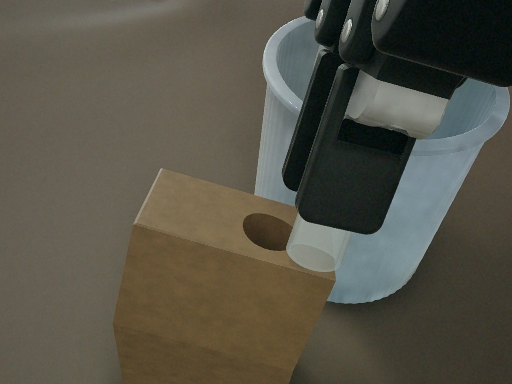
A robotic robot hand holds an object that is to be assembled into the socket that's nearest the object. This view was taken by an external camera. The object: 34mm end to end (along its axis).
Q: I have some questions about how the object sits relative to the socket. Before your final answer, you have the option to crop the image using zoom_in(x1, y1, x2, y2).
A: zoom_in(140, 124, 400, 384)
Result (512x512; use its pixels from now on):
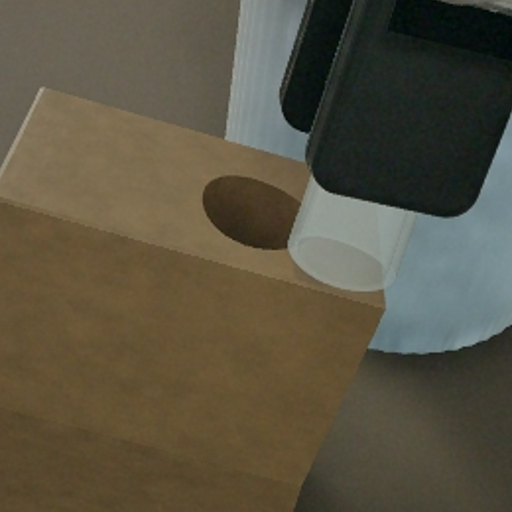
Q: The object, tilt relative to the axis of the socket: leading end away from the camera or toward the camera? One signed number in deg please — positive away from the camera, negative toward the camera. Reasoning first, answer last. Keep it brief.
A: If it were straight, the object would be seen about 56° from end-on
It's seen about 65° from end-on
Its back end leans 65 - 56 = 9° away from the camera, so its leading end points toward the camera
Answer: -9
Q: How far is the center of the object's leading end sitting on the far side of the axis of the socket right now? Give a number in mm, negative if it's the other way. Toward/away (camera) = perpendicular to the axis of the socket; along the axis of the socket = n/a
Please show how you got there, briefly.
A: Leading end at [339, 261], socket at [257, 212]
Gap along the axis ≈ 2.6 mm
Pushed straight in, it lands at [333, 275]
Its miss has a component of 29.9 px toward the camera
Scale that way ≈ 3.9 px/mm
Offset = 29.9 / 3.9 = 7.7 mm
Answer: -7.7
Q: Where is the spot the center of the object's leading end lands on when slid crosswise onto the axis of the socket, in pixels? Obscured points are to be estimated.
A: [262, 198]
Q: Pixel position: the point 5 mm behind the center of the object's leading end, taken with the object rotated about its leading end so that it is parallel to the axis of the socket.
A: [351, 234]
